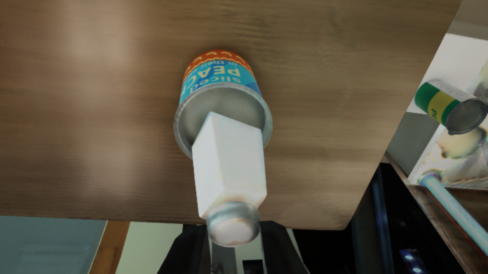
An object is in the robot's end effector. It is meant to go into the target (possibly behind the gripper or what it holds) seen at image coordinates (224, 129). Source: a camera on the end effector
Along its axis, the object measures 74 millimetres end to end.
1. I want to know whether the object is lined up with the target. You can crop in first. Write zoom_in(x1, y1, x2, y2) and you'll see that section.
zoom_in(130, 30, 360, 260)
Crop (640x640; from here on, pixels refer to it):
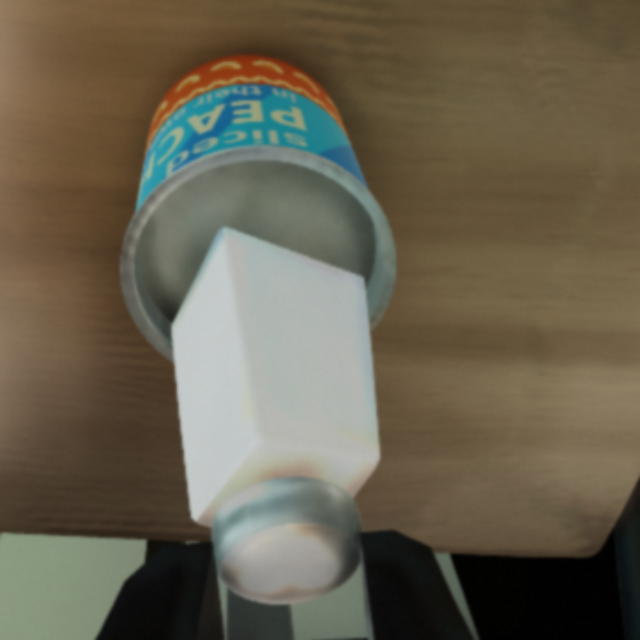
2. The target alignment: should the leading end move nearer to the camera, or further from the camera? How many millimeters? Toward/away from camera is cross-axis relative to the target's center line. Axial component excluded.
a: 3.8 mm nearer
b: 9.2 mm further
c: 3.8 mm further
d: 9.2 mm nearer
a
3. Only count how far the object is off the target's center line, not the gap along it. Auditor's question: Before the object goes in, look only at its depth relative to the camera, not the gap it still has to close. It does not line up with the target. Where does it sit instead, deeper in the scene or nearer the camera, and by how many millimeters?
Deeper in the scene, 3.8 mm
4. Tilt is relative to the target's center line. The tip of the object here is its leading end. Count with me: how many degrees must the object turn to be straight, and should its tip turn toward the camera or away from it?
7.0 degrees, away from the camera.
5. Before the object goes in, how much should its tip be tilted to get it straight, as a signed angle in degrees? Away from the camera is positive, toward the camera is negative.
+7.0°
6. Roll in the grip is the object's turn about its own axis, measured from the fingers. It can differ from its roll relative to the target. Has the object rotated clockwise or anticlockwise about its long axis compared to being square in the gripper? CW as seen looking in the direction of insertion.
Clockwise
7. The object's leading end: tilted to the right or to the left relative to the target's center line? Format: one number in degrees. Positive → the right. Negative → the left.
-0.7
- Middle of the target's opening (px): [260, 277]
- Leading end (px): [264, 301]
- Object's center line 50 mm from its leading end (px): [284, 465]
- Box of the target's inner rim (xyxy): [132, 160, 384, 376]
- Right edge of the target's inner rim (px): [385, 265]
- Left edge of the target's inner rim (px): [134, 289]
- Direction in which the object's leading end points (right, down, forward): [-0.12, -0.63, 0.77]
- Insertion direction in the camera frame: [-0.11, -0.53, 0.84]
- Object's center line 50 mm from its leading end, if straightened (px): [278, 443]
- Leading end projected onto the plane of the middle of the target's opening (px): [263, 290]
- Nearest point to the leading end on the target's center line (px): [262, 288]
